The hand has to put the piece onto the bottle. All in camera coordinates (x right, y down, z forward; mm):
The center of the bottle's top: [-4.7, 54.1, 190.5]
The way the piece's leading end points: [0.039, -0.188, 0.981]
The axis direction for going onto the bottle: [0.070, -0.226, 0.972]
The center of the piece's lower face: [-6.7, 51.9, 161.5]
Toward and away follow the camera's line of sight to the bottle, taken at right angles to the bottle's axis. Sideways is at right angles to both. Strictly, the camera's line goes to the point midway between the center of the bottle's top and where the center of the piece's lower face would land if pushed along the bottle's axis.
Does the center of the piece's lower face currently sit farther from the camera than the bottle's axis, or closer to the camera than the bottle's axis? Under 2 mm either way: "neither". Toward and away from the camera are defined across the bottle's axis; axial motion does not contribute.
Closer
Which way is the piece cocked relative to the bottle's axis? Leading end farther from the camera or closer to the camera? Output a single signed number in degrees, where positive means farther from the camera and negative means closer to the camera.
+3
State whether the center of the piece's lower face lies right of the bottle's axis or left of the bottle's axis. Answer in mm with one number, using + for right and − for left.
-2
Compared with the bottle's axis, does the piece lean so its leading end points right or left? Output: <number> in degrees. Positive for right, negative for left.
-1
